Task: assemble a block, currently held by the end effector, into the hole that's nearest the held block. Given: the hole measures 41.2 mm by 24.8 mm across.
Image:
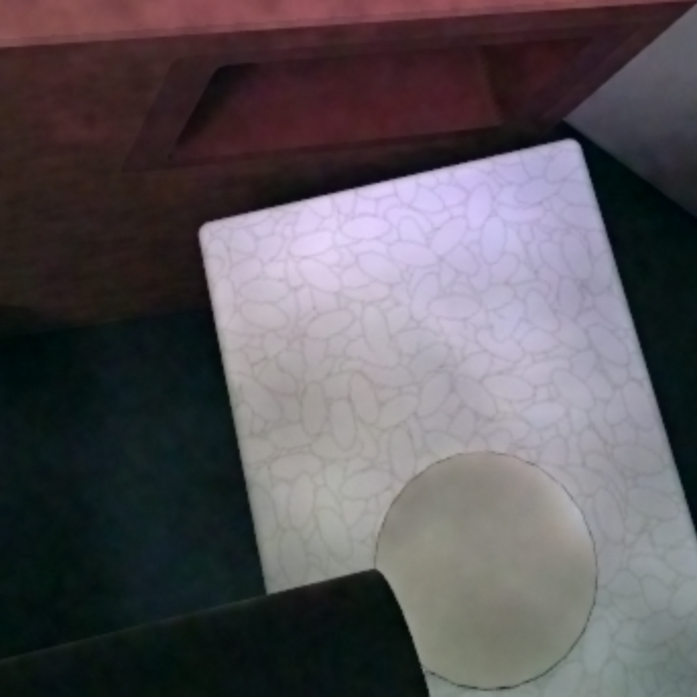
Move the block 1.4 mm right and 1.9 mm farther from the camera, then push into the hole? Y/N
No. That move goes the wrong way. Twist the block 21° clockwise, as seen from its rear end. Shift the block 1.4 mm right and 1.9 mm closer to the camera. Then guide it straight in.
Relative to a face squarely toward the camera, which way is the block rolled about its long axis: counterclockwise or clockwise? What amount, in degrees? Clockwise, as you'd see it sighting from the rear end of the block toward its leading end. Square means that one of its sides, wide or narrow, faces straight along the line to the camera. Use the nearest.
3° clockwise
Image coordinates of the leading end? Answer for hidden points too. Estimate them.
(389, 204)
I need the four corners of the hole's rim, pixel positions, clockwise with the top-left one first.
(217, 65), (596, 36), (501, 125), (165, 161)
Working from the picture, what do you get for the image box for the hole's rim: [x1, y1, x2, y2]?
[165, 36, 596, 161]
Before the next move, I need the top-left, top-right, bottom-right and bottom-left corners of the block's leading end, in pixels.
(194, 222), (579, 133), (555, 189), (222, 267)
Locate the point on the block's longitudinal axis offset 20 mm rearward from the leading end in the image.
(436, 395)
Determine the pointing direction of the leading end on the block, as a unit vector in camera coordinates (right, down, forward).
[-0.23, -0.91, 0.34]
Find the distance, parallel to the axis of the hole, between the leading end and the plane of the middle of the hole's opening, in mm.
11.0 mm
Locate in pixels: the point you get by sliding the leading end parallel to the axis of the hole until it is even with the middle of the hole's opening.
(366, 108)
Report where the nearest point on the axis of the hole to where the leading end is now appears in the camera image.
(401, 196)
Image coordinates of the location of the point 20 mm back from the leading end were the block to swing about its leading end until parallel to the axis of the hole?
(435, 394)
